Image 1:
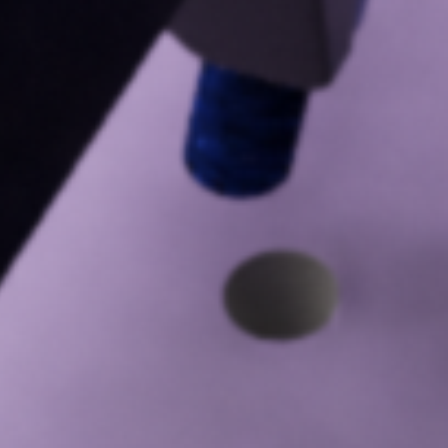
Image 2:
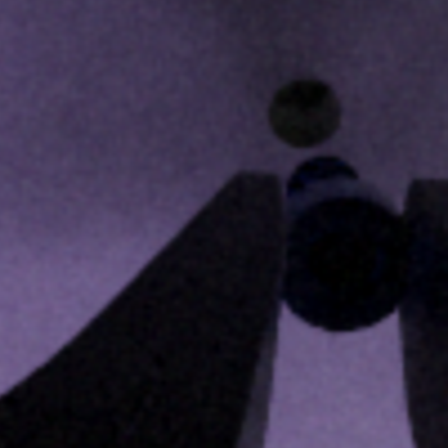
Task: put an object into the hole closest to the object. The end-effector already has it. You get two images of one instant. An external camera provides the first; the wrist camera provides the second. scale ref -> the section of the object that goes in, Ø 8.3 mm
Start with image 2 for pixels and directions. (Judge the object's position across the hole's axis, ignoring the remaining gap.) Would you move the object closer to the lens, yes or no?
Yes
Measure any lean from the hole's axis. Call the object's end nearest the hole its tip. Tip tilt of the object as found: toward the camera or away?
As found, the tip is tilted 10° away from the camera.
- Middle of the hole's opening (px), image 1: [281, 294]
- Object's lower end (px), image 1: [237, 158]
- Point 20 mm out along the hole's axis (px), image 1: [273, 137]
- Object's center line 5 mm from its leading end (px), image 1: [246, 119]
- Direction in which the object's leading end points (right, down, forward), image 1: [-0.28, 0.56, 0.78]
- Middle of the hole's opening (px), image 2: [305, 114]
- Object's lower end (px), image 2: [323, 190]
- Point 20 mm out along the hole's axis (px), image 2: [317, 178]
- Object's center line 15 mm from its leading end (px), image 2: [331, 226]
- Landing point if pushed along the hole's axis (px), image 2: [312, 133]
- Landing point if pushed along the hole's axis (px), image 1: [245, 294]
